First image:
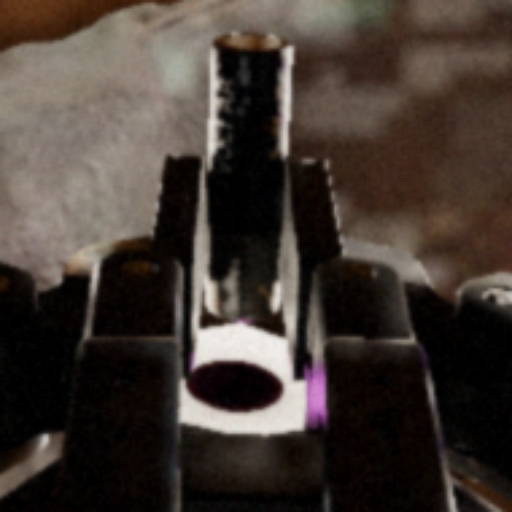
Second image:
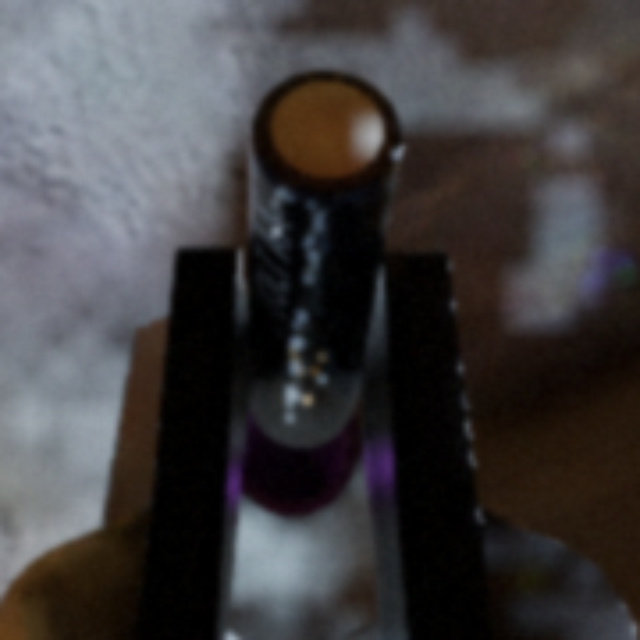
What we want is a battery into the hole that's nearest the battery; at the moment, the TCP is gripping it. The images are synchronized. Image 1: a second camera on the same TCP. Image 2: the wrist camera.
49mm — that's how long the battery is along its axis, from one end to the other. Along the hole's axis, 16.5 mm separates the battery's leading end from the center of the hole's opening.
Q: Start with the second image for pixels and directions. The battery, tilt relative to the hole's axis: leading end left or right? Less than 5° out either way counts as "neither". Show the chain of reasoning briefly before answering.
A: Leading end at (300, 392)
30 mm back along its center line: (325, 257)
If it were straight, that would be at (329, 252)
The difference has a component of 3.5 px left
At about 10.26 px/mm, that's 3.5 / 10.26 = 0.3 mm
Its tail end leans asin(0.3 / 30) = 1° that way, so its leading end points right
=> neither
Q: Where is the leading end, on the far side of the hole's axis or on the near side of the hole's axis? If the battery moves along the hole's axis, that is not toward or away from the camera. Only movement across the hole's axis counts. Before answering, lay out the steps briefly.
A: The second image: leading end at (300, 392), hole at (289, 436)
The first image: leading end at (241, 311), hole at (234, 385)
Let g be the gap along the axis, d the offset away from the second image's camera, and s the offset to the right in the second image
s ≈ 0.2 mm
In the second image it looks 4.9 mm out along the axis: 0.39 g + 0.92 d = 4.9
In the first image it looks 13.3 mm out along the axis: 0.86 g + 0.5 d - 0.08 s = 13.3
Solving: g = 16.4 mm, d = -1.6 mm
=> Near side
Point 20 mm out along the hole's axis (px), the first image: (243, 289)
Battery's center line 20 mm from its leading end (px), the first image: (249, 207)
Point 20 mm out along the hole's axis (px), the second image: (304, 363)
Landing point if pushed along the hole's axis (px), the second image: (289, 450)
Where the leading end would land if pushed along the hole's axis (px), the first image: (234, 390)
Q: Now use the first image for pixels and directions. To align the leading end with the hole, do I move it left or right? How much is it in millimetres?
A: 0.0 mm
